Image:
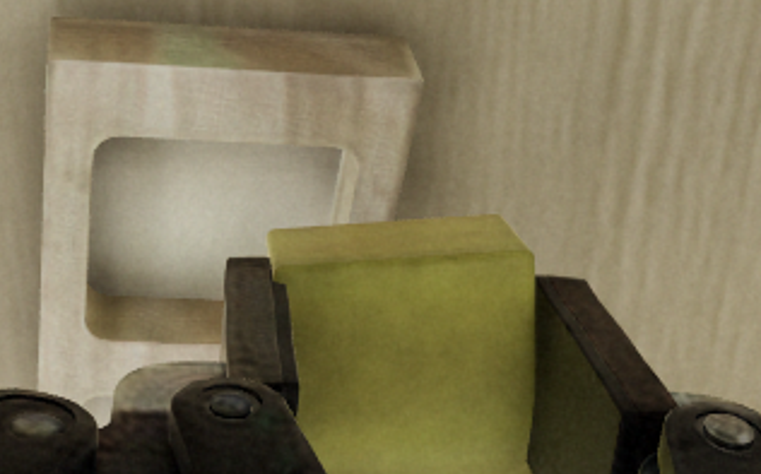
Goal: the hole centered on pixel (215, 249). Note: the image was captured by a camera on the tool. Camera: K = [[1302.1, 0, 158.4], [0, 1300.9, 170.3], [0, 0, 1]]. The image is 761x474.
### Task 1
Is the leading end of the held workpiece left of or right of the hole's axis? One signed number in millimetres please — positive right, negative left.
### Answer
21.9
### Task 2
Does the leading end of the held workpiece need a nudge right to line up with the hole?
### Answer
No
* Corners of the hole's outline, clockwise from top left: (93, 135), (363, 149), (323, 350), (80, 339)
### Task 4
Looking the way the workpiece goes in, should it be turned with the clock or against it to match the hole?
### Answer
With it
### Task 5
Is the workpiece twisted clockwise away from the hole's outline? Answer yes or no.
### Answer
No
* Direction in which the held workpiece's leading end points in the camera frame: [0.02, -0.25, 0.97]
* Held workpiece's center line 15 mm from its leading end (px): (405, 372)
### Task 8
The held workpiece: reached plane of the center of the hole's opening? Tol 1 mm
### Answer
No
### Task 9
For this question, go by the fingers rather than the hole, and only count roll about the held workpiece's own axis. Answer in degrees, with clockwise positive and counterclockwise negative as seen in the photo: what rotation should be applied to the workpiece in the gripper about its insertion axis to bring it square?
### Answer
+7°
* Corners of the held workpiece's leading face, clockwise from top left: (264, 227), (502, 210), (506, 425), (277, 439)
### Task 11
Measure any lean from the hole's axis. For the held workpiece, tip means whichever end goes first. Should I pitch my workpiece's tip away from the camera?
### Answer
No.
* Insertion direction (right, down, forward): [-0.04, -0.54, 0.84]
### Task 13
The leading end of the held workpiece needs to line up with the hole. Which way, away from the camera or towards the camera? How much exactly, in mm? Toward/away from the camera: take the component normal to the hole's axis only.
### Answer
Away, 1.8 mm
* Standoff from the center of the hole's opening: 27.6 mm
